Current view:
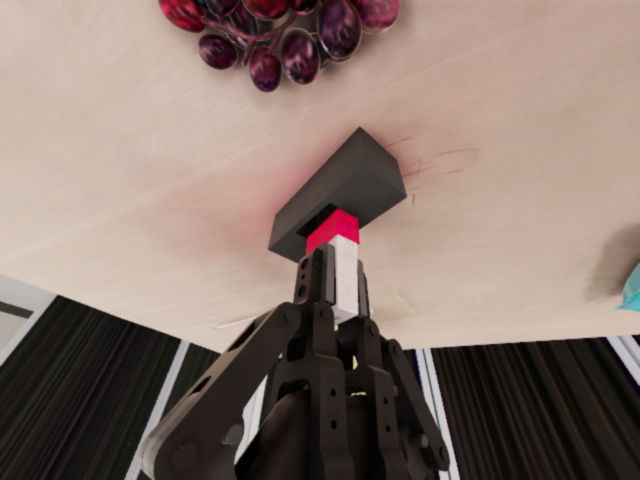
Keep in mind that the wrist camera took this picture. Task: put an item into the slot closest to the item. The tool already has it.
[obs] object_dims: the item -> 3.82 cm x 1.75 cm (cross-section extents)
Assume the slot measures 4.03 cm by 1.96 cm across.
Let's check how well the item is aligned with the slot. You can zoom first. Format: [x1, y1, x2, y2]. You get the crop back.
[270, 130, 410, 270]
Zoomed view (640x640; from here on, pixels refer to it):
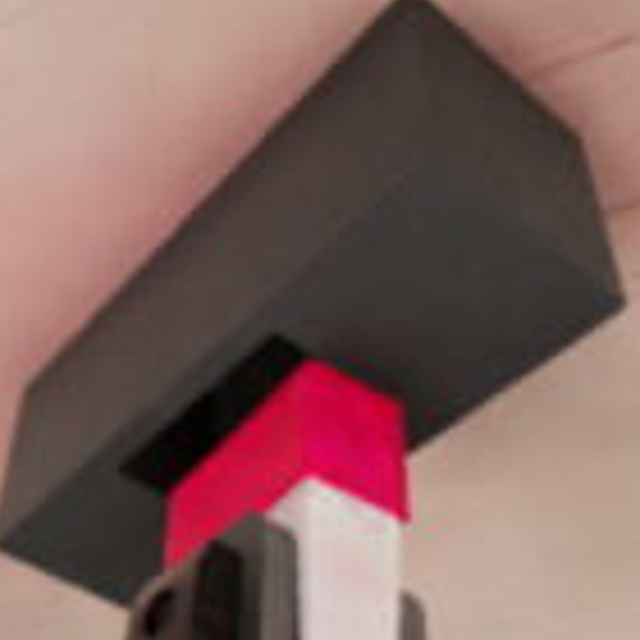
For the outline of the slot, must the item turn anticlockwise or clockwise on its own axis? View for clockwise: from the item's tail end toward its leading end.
clockwise
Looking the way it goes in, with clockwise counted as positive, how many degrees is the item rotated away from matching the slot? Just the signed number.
-5.5
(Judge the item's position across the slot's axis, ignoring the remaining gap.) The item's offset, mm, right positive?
6.7 mm
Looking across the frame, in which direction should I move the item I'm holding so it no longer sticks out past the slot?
To the left.
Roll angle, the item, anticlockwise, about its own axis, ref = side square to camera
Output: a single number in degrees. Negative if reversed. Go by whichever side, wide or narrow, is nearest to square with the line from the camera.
-34.6
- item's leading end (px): (281, 450)
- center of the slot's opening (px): (238, 434)
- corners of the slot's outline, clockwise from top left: (114, 470), (275, 330), (375, 395), (209, 519)
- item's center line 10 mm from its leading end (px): (280, 501)
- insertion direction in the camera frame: [0.04, -0.78, 0.63]
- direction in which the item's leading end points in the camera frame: [0.05, -0.79, 0.61]
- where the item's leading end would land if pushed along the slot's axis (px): (281, 436)
